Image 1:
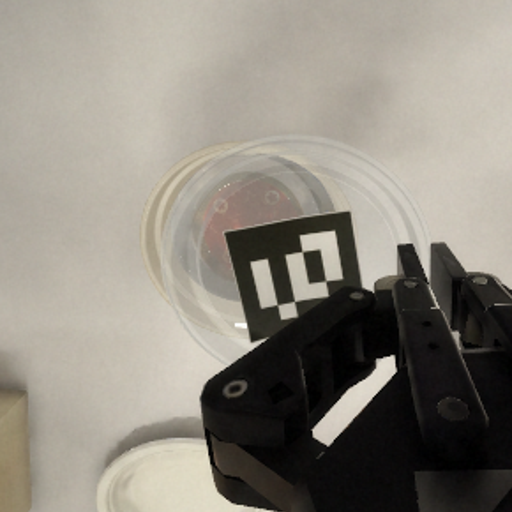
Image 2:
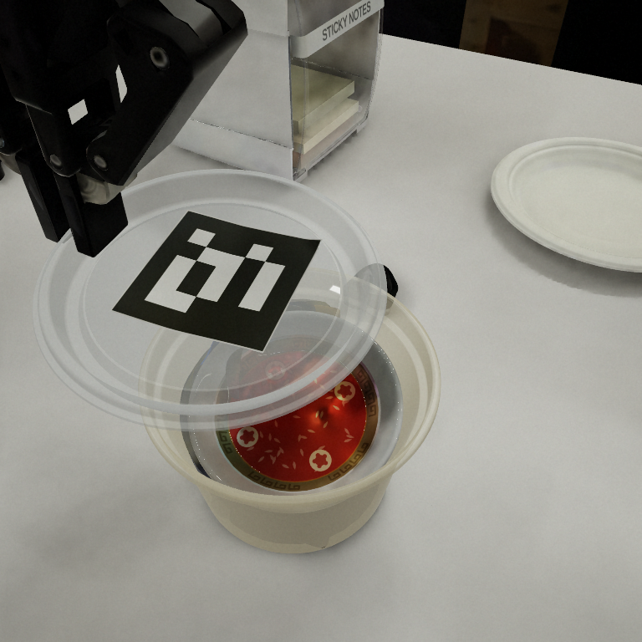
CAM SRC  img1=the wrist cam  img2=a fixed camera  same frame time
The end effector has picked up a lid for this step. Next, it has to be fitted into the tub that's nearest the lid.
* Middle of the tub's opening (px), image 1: (252, 249)
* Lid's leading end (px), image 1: (300, 266)
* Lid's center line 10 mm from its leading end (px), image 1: (298, 275)
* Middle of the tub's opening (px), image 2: (290, 364)
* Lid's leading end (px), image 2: (216, 291)
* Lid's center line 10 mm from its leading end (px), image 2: (213, 272)
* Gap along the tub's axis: 29.8 mm
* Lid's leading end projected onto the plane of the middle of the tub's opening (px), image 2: (225, 346)
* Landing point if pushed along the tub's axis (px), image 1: (303, 241)
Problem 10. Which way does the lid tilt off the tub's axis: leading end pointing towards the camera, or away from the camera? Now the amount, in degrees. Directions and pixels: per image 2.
Away, 3.9°
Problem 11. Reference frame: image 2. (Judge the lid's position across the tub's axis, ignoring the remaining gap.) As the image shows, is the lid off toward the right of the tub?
No
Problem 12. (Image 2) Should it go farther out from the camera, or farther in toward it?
Farther in toward the camera, 13.0 mm.
